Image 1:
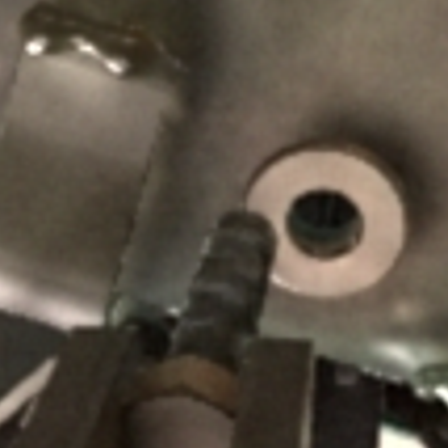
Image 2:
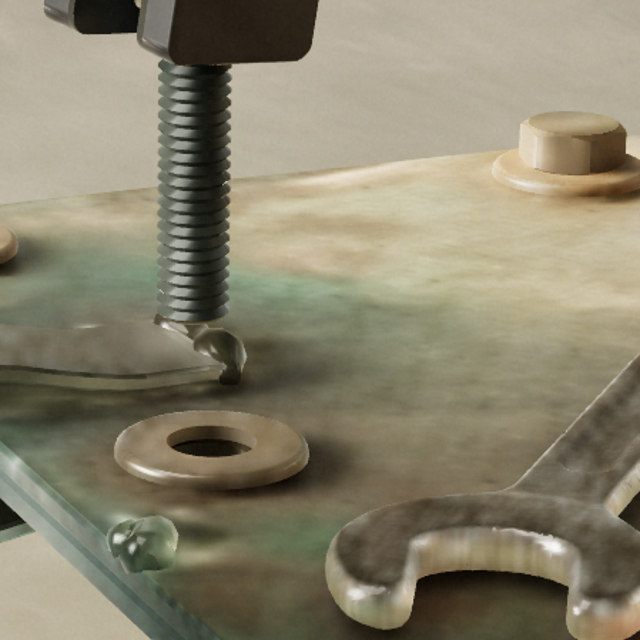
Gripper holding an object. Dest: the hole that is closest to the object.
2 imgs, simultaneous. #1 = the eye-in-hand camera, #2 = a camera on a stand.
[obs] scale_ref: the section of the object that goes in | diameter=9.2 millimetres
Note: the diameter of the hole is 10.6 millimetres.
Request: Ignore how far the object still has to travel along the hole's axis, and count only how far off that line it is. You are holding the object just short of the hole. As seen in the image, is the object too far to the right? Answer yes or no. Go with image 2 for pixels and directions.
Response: No
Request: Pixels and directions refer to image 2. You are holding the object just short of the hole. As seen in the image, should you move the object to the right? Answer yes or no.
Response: Yes
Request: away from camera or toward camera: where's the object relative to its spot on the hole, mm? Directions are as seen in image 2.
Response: away from camera, 10 mm
